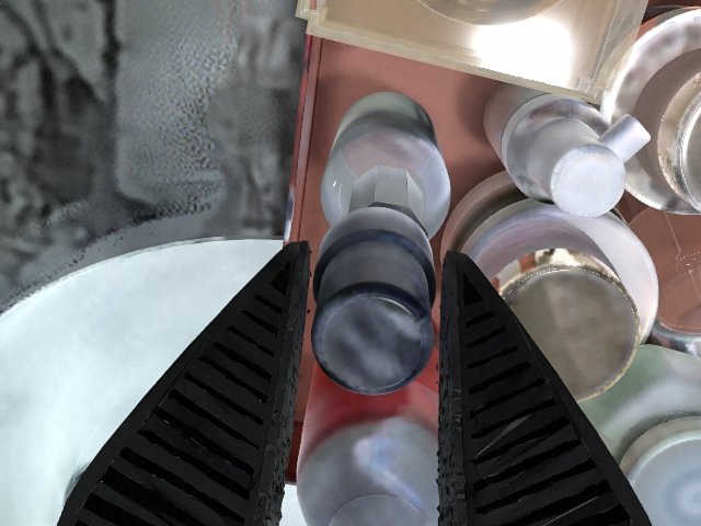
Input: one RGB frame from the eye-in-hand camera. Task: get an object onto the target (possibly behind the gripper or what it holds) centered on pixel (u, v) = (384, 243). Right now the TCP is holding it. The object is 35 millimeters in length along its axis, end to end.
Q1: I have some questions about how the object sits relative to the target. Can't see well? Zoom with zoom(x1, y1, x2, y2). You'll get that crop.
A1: zoom(240, 150, 510, 420)
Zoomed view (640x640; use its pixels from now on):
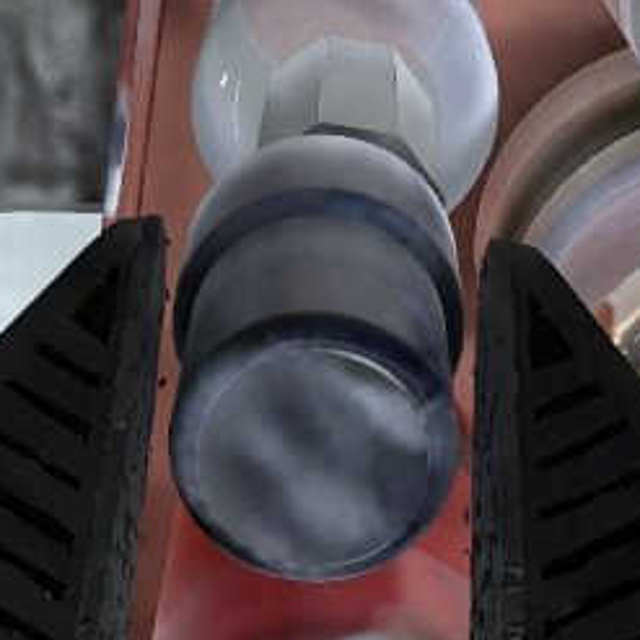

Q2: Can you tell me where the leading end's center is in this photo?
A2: (320, 265)

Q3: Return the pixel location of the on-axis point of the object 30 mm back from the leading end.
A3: (314, 425)

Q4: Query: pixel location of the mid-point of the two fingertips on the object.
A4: (325, 244)

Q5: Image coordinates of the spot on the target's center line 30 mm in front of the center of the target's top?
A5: (340, 365)

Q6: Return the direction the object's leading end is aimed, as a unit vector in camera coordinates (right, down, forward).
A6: [0.04, -0.34, 0.94]

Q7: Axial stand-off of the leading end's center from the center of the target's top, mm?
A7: 3 mm

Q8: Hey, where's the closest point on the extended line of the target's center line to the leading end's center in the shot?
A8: (342, 232)

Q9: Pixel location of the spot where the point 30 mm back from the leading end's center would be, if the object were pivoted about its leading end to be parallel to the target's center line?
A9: (313, 420)

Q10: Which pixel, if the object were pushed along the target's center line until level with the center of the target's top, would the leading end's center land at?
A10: (321, 254)

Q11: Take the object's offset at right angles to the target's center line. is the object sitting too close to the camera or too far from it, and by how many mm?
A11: too far from the camera, 3 mm

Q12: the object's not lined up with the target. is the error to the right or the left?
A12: to the left

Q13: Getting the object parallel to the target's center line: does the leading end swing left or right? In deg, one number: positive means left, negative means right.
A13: 0

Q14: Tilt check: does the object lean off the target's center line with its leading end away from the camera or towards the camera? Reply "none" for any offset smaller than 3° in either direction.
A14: none
